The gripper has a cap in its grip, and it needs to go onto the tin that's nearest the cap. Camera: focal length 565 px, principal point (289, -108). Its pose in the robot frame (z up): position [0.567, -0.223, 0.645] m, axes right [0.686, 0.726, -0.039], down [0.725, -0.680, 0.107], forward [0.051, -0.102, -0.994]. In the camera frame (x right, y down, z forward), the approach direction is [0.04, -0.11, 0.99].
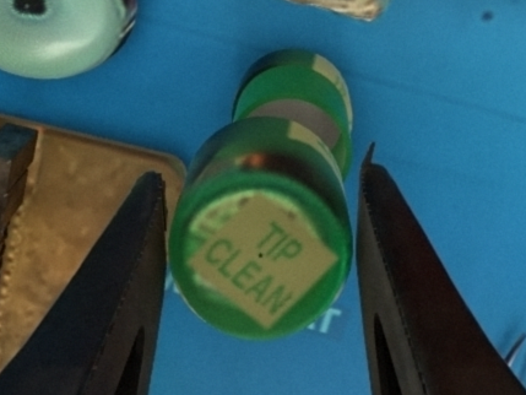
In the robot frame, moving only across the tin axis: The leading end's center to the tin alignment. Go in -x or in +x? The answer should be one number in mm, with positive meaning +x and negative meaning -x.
3

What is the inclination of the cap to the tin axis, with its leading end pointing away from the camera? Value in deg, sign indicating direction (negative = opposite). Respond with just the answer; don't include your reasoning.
6

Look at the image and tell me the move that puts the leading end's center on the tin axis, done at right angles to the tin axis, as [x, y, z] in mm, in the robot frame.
[2.5, 3.5, 0.0]

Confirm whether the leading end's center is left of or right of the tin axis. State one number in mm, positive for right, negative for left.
-4

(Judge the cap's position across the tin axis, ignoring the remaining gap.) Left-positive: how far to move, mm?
-4 mm

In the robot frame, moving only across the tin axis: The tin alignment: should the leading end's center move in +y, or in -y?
+y

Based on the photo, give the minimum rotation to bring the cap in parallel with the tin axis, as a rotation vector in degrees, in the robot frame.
[6, 2, 0]

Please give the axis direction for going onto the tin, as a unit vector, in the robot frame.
[0.00, 0.00, -1.00]

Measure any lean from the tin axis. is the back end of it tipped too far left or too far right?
right

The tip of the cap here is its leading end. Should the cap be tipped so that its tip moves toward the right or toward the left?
Its tip should move toward the right.
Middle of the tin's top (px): (289, 152)
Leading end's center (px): (263, 195)
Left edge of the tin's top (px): (226, 145)
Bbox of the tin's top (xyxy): [226, 92, 352, 211]
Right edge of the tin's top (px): (352, 159)
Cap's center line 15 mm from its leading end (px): (260, 247)
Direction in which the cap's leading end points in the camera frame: [-0.02, -0.01, 1.00]
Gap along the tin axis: 13 mm
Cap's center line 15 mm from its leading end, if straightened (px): (255, 255)
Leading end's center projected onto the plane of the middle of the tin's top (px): (268, 154)
